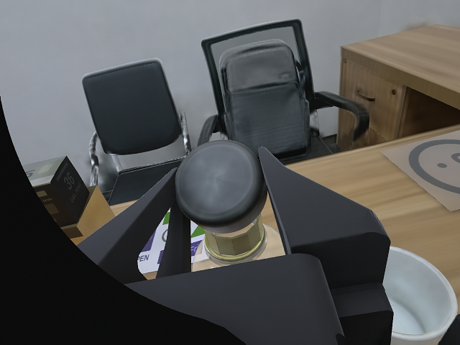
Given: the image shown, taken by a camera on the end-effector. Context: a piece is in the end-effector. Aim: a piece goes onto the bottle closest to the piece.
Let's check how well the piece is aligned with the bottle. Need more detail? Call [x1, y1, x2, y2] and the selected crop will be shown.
[120, 110, 320, 310]
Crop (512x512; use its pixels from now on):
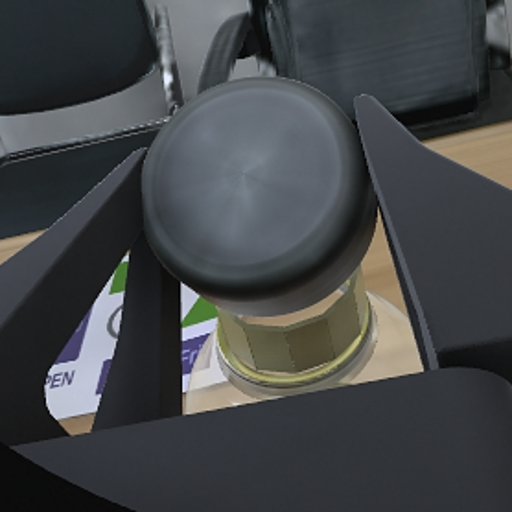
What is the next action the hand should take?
Swing the piece's rear end 9.1° to the right and 28.8° further from the camera, pivoting on its bottom. Move the piece 14.7 mm further from the camera. Then slide it straight on.
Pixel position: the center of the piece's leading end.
(269, 208)
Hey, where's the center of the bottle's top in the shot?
(283, 271)
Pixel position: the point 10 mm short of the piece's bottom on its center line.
(256, 190)
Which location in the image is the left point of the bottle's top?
(209, 291)
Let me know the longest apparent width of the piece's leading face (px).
218
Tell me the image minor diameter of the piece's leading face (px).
198
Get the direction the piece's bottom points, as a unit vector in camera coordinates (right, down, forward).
[0.23, 0.39, 0.89]
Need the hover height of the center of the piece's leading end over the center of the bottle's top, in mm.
31.0
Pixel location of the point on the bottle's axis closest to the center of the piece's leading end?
(257, 166)
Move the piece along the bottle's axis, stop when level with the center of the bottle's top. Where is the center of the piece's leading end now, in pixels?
(296, 317)
